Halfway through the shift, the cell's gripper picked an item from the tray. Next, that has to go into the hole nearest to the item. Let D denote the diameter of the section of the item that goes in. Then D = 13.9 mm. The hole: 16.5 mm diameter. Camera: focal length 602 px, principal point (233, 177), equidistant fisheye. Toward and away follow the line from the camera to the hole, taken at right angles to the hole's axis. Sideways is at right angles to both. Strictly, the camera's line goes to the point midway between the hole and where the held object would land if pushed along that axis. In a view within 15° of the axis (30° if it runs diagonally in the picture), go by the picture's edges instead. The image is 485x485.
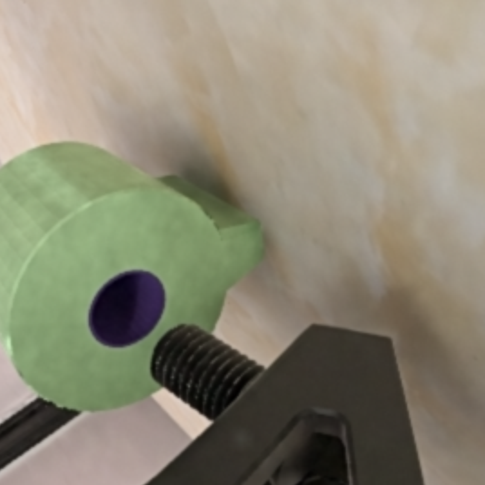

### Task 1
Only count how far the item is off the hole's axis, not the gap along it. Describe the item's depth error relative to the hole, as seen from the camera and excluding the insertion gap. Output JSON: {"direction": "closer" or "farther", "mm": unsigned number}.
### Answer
{"direction": "farther", "mm": 5}

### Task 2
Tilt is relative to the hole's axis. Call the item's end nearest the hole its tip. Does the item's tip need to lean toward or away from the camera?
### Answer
It needs to lean away from the camera.

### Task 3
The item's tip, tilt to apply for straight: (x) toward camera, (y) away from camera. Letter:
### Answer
y
